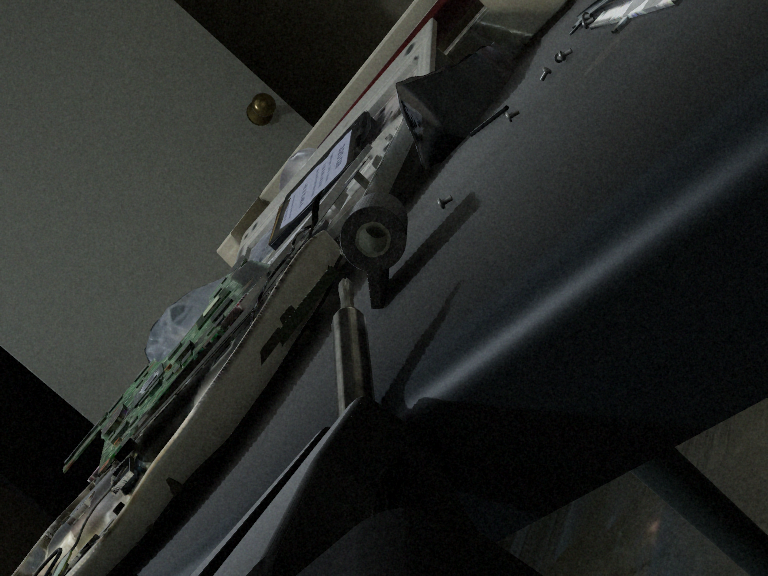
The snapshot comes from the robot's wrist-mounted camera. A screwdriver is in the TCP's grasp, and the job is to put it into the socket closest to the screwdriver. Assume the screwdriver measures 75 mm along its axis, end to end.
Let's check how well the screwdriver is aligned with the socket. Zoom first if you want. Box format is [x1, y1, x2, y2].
[260, 230, 430, 400]
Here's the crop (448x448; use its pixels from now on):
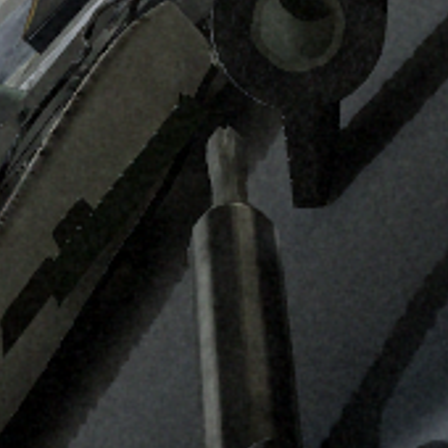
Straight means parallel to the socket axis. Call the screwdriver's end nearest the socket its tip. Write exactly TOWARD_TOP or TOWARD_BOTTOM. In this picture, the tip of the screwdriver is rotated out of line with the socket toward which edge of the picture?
TOWARD_TOP
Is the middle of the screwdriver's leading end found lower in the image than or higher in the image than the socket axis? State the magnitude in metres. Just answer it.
0.000 m
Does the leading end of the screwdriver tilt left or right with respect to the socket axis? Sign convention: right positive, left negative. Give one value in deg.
-6
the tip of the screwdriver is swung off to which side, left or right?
left
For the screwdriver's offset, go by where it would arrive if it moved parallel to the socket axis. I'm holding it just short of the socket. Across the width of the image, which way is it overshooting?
To the left.
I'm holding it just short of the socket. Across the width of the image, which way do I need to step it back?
To the right.
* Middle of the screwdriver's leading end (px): (224, 132)
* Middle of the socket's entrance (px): (297, 25)
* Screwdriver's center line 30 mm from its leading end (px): (244, 366)
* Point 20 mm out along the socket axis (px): (288, 52)
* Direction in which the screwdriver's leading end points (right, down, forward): [-0.08, -0.57, 0.82]
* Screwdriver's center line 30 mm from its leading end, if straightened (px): (192, 208)
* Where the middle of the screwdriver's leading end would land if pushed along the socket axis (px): (269, 24)
